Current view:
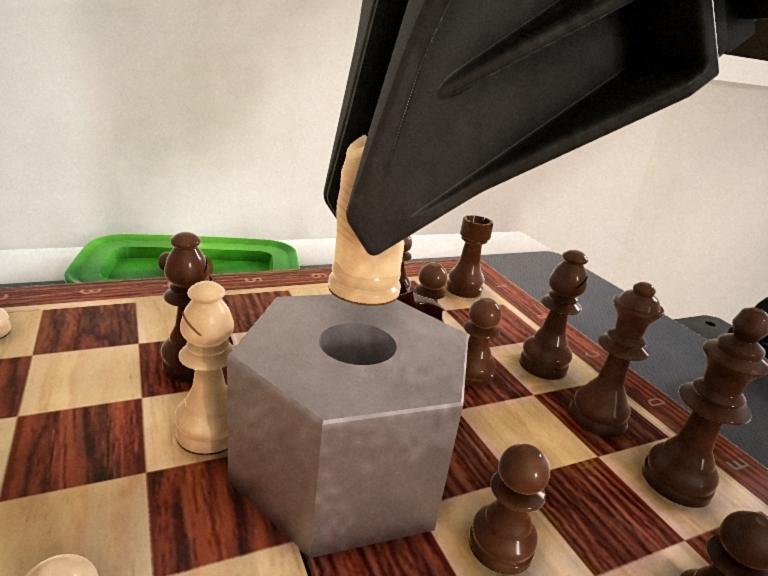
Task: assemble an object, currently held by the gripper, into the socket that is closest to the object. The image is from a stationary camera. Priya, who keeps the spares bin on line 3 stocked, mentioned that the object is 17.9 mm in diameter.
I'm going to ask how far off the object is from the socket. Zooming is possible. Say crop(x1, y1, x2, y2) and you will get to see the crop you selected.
crop(250, 220, 430, 400)
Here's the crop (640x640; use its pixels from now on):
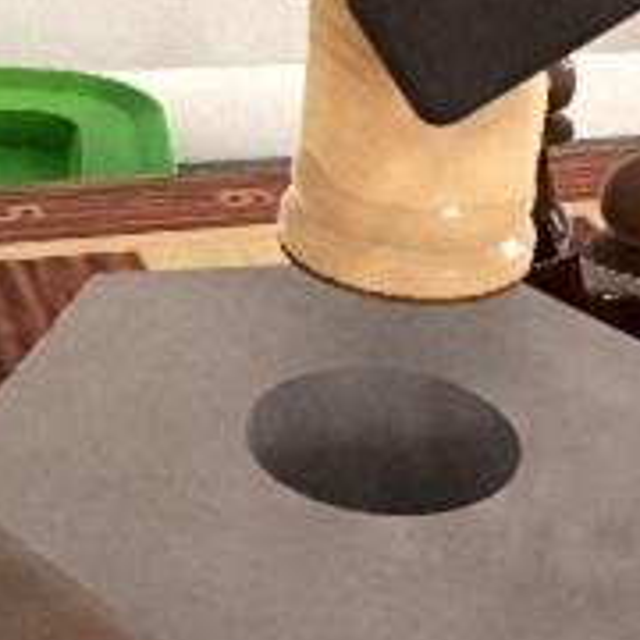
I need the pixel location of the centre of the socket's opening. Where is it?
[384, 436]
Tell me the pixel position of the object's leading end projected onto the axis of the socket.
[397, 323]
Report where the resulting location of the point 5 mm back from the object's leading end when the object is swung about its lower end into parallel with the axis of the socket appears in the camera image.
[412, 183]
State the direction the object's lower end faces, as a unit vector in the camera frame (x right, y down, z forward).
[-0.13, 0.91, 0.40]
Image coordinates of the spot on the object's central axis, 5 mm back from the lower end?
[413, 182]
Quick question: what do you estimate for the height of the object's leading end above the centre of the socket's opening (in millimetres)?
8.7
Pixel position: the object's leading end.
[404, 247]
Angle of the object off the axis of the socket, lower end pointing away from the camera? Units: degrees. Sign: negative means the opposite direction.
-1.8
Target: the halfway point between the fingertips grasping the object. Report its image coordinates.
[343, 19]
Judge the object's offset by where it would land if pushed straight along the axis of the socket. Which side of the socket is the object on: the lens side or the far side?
the far side
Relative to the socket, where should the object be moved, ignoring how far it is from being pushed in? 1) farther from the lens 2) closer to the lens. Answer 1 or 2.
2
